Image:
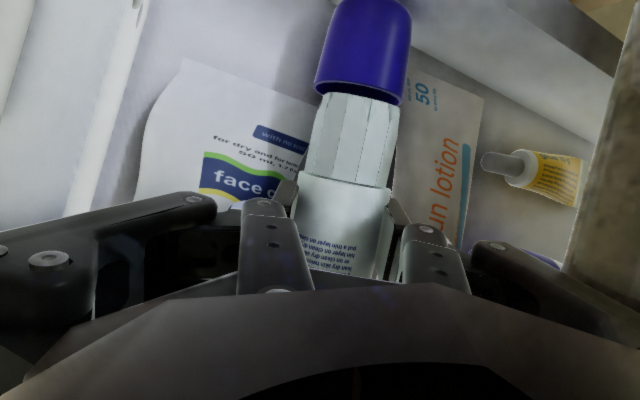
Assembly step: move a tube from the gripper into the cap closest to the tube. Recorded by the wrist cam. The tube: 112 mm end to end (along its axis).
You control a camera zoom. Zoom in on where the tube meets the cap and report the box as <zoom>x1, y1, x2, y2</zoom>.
<zoom>150, 0, 510, 360</zoom>
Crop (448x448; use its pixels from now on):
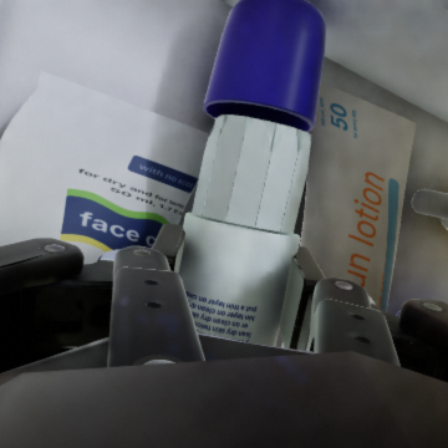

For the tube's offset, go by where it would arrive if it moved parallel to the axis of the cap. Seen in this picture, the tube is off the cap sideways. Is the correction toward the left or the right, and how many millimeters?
Toward the left, 2.0 mm

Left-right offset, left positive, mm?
-2.0 mm

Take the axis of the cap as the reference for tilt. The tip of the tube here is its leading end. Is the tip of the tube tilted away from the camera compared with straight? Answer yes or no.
no

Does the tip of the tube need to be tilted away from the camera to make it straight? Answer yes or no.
yes

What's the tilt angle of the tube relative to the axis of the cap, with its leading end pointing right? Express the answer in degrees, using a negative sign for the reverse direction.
0

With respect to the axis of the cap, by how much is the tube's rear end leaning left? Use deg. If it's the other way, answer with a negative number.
0

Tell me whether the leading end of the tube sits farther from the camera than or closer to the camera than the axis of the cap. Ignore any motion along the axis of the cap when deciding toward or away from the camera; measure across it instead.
closer
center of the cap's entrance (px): [257, 118]
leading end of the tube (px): [262, 127]
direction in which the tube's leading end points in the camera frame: [0.20, -0.97, -0.12]
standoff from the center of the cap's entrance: 4.2 mm
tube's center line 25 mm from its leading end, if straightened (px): [245, 208]
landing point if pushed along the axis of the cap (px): [265, 114]
